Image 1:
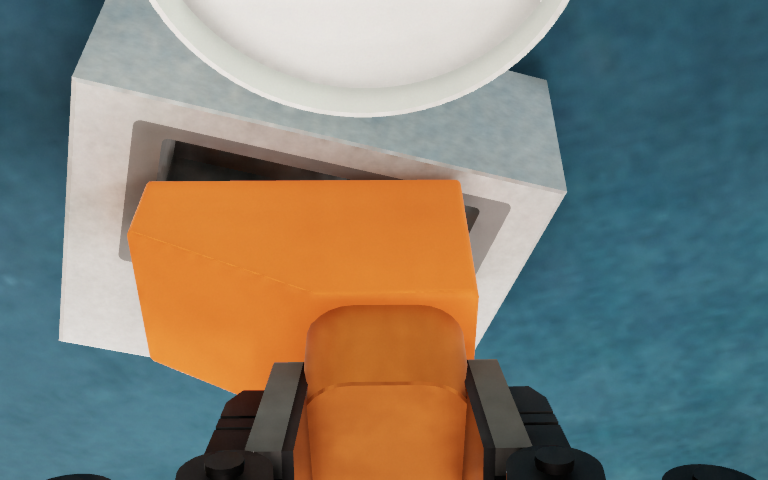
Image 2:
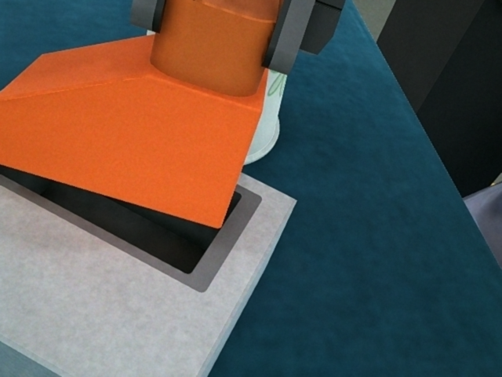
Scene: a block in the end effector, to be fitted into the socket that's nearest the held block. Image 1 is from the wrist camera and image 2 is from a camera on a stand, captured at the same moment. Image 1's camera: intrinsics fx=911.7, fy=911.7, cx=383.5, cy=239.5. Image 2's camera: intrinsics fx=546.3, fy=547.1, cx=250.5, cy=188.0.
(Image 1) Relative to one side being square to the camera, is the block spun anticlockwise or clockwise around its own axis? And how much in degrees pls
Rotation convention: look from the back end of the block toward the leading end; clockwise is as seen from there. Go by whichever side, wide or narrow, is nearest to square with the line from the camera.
anticlockwise, 7°
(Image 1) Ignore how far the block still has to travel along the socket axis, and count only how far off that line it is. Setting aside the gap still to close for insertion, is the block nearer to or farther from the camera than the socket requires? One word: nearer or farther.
nearer
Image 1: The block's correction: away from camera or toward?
Away from the camera.
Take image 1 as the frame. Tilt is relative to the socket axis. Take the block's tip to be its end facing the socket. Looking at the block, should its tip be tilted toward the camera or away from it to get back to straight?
toward
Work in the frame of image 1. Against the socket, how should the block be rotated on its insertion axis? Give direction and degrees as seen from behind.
Clockwise 16°
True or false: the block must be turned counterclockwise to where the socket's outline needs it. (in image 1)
False
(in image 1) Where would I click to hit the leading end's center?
(307, 245)
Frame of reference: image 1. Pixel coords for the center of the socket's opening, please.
(308, 232)
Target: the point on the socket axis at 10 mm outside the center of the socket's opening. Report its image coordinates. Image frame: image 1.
(304, 266)
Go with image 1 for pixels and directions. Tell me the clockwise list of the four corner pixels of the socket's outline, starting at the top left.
(162, 137), (481, 208), (429, 312), (145, 255)
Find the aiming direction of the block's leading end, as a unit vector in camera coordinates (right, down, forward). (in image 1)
[-0.01, -0.56, 0.83]
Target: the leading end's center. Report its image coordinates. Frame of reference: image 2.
(123, 165)
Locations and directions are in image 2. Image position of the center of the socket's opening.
(119, 180)
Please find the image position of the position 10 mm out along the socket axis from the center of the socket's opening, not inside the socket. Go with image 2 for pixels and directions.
(122, 156)
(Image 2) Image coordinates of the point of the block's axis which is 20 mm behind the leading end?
(135, 106)
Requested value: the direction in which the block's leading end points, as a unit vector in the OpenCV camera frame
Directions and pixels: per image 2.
[-0.29, 0.78, 0.56]
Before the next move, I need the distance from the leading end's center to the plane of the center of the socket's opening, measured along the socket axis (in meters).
0.005 m
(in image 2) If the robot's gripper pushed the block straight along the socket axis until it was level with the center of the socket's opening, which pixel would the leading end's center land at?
(121, 177)
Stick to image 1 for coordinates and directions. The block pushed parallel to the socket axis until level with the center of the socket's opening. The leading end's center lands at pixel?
(309, 227)
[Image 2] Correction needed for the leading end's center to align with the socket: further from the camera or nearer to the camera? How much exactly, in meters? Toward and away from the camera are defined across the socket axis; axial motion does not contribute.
nearer, 0.001 m
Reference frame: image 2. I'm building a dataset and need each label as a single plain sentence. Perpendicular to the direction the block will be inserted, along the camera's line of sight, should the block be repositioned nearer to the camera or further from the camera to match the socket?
It should be repositioned nearer to the camera.
